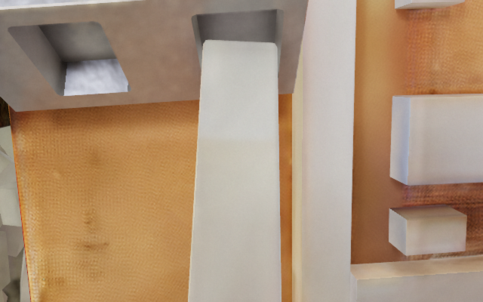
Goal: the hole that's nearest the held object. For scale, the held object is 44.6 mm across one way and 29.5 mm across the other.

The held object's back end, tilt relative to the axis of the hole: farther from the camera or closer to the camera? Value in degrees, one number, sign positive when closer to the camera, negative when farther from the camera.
-1
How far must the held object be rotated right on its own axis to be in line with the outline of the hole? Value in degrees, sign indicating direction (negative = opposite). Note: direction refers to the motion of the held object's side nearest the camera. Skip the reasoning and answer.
-5
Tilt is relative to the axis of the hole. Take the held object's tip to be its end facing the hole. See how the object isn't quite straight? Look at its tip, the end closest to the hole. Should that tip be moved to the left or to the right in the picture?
Left
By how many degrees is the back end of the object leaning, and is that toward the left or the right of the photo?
4°, toward the left.
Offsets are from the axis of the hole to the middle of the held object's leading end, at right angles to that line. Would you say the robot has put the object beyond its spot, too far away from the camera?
Yes
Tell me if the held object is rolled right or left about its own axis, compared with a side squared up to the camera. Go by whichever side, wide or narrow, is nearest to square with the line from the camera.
Right
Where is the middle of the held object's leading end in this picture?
(238, 69)
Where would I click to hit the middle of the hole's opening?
(239, 52)
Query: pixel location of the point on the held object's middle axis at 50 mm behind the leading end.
(235, 177)
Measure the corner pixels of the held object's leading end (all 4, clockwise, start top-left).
(203, 37), (277, 41), (265, 95), (205, 93)
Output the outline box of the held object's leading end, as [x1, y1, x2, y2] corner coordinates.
[203, 37, 277, 95]
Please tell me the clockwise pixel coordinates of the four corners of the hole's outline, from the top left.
(190, 14), (284, 8), (277, 81), (204, 86)
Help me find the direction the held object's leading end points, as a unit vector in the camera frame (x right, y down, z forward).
[0.02, -0.93, 0.38]
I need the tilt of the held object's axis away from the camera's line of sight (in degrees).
57 degrees
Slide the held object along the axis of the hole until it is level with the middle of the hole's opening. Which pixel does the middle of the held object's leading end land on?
(237, 66)
